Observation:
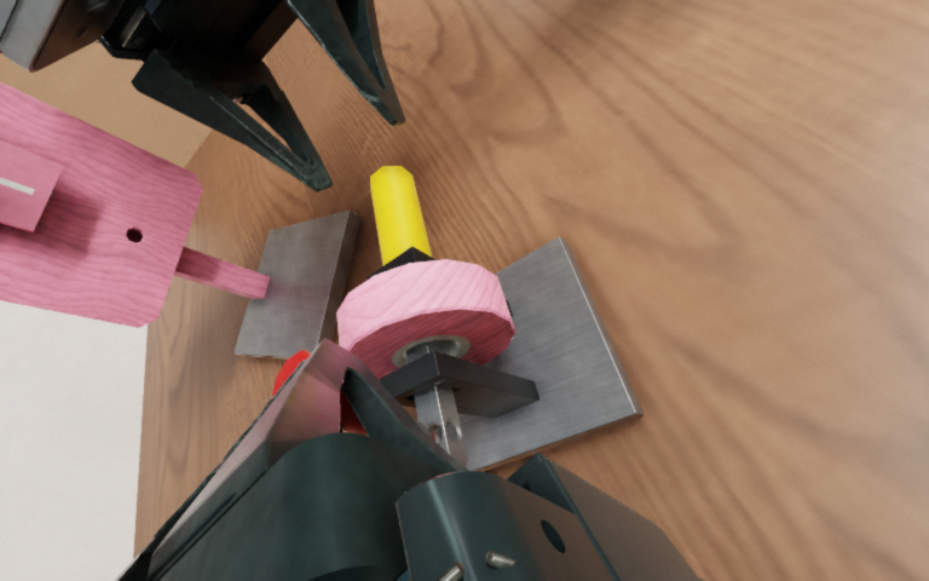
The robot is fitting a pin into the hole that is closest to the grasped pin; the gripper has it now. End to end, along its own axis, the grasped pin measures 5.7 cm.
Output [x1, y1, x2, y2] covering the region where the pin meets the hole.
[390, 370, 520, 500]
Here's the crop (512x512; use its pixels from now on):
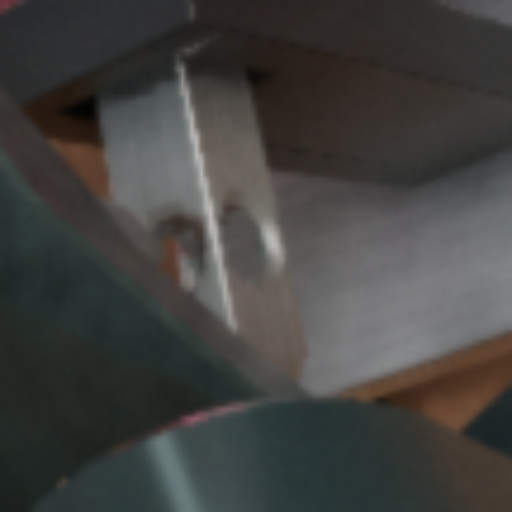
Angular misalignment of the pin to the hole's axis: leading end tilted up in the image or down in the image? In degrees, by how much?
Hard to tell from this view: probably between 9 deg up and 20 deg down. A closer look or another angle would help.
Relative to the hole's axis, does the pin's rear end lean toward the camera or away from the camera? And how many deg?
Unclear from this view: probably between 16 deg toward and 13 deg away. I'd look again from closer, or from another side.
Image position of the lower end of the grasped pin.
[155, 257]
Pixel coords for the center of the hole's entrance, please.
[168, 255]
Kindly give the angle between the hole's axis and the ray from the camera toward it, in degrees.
39 deg
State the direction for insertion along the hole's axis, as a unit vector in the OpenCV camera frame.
[0.57, 0.30, 0.76]
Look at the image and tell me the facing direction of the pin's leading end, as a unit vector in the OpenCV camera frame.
[0.60, 0.50, 0.63]
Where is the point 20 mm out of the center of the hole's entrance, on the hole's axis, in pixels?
[14, 245]
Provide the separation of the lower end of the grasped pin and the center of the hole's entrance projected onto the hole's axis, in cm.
0.27 cm
